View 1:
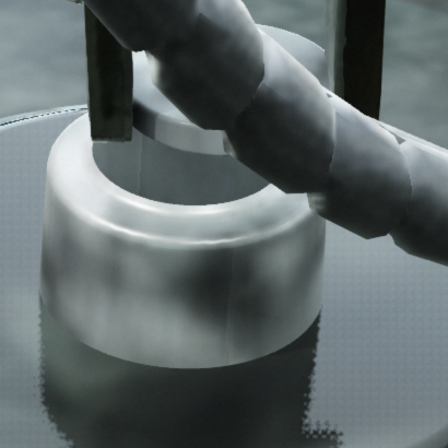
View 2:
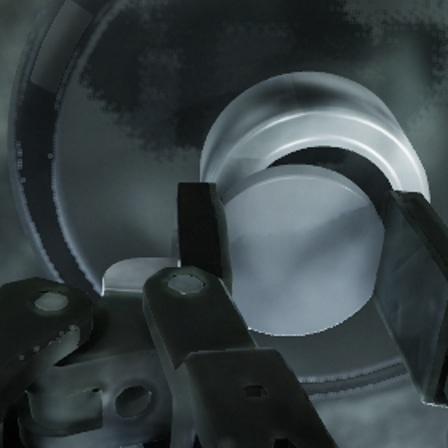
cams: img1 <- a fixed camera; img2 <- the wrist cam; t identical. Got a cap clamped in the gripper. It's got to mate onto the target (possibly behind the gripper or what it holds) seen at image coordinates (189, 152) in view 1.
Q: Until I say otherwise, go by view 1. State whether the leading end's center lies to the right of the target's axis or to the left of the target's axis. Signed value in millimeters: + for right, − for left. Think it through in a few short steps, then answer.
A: Leading end at (229,104), target at (189,152)
Gap along the axis ≈ 7.7 mm
Pushed straight on, it lands at (226,145)
Its miss has a component of 37.2 px right
Scale that way ≈ 6.28 px/mm
Offset = 37.2 / 6.28 = 5.9 mm
Answer: 5.9
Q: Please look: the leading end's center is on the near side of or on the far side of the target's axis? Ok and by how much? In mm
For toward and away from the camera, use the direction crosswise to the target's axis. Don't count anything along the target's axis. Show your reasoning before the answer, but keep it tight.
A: View 1: leading end at (229,104), target at (189,152)
View 2: leading end at (289,245), target at (318,219)
Let g be the gap along the axis, d the offset away from view 1's camera, and s the offset to the right in view 1
s ≈ 5.9 mm
In view 1 it looks 8.0 mm out along the axis: 0.85 g + 0.53 d = 8.0
In view 2 it looks 3.2 mm out along the axis: 0.44 g + 0.79 d - 0.42 s = 3.2
Solving: g = 7.6 mm, d = 3.0 mm
Answer: 3.0 mm to the far side
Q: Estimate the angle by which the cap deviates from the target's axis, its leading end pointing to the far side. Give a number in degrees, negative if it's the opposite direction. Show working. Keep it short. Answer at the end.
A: Leading end at (229,104)
10 mm back along its center line: (229,48)
If it were straight, that would be at (232,50)
The difference has a component of 1.1 px to the far side
At about 3.25 px/mm, that's 1.1 / 3.25 = 0.3 mm
Its back end leans asin(0.3 / 10) = 2° that way, so its leading end points to the near side
Answer: -2
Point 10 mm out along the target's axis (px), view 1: (192,99)
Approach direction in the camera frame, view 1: [-0.06, 0.84, 0.54]
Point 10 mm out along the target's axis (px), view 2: (325,241)
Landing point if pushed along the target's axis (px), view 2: (285,227)
